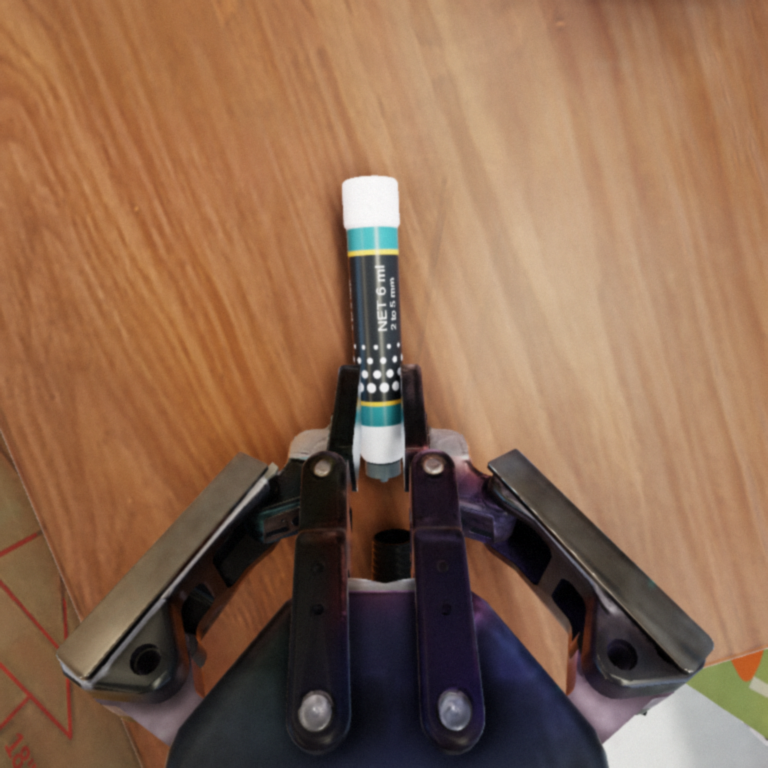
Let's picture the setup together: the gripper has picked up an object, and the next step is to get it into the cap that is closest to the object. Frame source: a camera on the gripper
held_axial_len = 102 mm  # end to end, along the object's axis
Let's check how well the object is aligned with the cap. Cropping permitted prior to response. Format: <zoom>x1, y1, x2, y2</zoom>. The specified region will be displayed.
<zoom>260, 340, 530, 610</zoom>
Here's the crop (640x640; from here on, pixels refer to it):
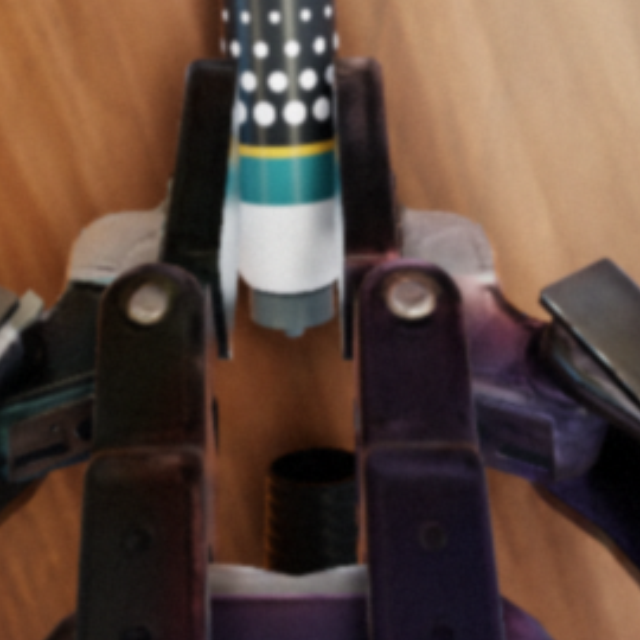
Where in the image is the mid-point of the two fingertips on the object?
[286, 104]
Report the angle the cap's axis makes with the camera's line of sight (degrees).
68 degrees
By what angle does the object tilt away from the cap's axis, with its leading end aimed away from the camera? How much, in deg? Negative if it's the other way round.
6
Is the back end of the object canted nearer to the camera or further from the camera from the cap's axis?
nearer
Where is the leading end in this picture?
[294, 337]
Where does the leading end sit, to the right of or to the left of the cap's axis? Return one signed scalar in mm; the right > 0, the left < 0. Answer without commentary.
-2.4
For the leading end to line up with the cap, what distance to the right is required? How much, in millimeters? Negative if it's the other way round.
2.4
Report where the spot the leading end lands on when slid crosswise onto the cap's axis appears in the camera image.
[310, 337]
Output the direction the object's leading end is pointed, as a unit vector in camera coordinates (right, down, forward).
[0.05, 0.98, 0.19]
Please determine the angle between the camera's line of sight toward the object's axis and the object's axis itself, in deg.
68 degrees
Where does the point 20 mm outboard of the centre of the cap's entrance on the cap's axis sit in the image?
[310, 337]
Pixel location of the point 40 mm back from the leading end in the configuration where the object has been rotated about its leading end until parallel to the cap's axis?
[280, 73]
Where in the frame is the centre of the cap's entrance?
[316, 465]
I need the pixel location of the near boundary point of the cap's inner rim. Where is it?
[318, 484]
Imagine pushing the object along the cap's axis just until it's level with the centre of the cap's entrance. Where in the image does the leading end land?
[300, 464]
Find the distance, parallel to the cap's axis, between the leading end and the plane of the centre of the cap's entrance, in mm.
20.0 mm
